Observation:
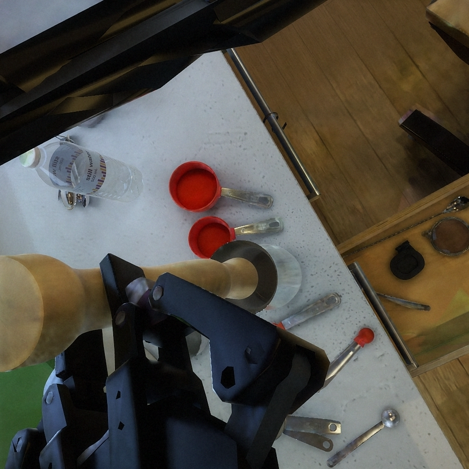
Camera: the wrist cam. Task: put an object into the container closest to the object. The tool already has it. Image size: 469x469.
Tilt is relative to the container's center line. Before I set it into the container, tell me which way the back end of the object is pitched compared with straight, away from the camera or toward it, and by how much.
Toward the camera by 2°

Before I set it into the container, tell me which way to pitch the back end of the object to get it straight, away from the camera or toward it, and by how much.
Away from the camera by 2°

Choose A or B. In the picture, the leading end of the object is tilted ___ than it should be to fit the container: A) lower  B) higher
B

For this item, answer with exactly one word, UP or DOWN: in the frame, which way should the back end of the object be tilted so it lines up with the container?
UP
